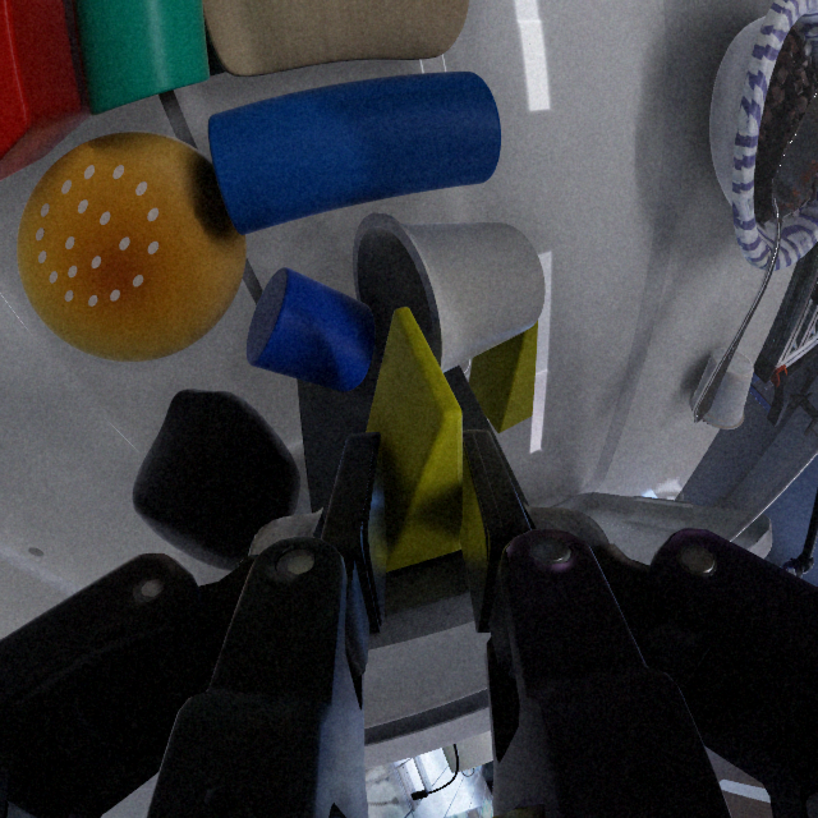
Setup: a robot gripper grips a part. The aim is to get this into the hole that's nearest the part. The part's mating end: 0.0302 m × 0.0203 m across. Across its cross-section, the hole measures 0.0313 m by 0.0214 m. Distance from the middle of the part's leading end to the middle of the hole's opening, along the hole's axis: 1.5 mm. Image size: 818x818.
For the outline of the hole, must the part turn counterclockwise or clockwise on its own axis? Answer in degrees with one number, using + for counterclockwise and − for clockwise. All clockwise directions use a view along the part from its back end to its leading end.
-1

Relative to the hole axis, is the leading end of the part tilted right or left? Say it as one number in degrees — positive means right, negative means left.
-1

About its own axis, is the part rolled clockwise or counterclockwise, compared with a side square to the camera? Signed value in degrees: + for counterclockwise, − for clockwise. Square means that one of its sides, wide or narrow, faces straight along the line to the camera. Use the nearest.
2

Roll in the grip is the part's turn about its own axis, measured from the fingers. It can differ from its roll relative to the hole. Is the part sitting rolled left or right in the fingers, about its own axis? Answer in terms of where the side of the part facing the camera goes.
right
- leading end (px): (405, 509)
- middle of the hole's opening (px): (416, 510)
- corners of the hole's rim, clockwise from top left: (363, 472), (439, 450), (477, 552), (389, 578)
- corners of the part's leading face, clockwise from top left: (356, 473), (426, 452), (463, 550), (381, 575)
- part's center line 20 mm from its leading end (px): (393, 463)
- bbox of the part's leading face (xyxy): [356, 452, 463, 575]
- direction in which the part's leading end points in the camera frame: [0.13, 0.68, 0.73]
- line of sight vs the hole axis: 28°
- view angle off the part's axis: 30°
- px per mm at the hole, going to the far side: 3.5
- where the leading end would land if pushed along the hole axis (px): (406, 512)
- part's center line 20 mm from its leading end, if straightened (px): (393, 465)
